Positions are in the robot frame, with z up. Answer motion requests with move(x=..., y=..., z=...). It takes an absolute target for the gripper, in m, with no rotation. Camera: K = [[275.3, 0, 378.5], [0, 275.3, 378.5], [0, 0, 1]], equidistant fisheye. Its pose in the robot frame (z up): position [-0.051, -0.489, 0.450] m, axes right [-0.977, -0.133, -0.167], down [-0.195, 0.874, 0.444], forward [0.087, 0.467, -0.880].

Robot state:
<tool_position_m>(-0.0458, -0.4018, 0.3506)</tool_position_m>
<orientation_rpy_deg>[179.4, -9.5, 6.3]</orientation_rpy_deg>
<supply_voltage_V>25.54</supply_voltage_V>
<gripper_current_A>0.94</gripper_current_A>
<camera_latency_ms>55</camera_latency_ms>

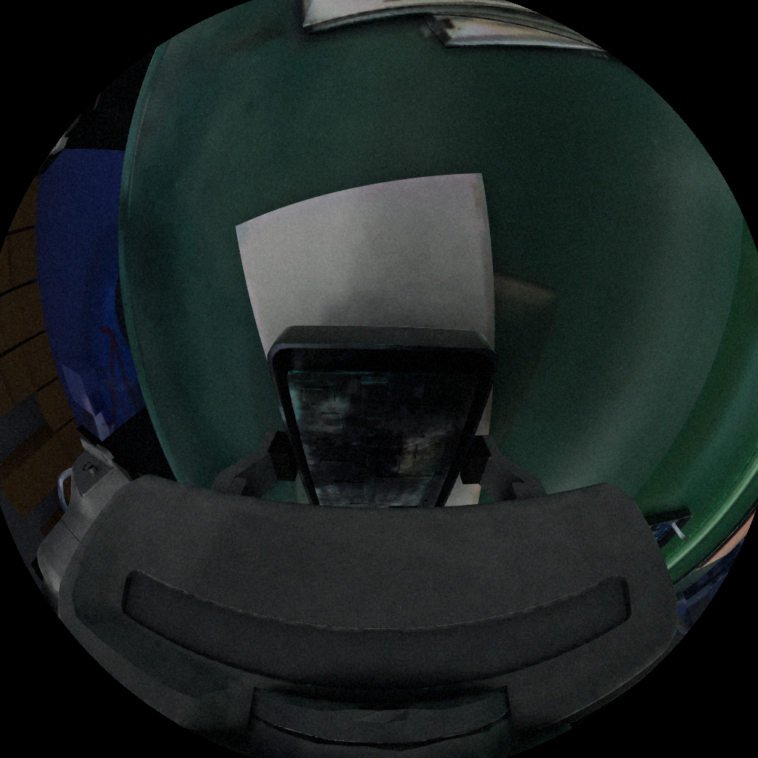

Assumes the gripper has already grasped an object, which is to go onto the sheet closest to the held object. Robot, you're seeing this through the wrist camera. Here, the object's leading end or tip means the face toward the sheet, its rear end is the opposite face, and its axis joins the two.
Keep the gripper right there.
move(x=-0.0458, y=-0.4018, z=0.3506)
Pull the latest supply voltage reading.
25.54 V
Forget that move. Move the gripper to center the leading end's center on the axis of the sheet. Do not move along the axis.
move(x=-0.0458, y=-0.3939, z=0.3506)
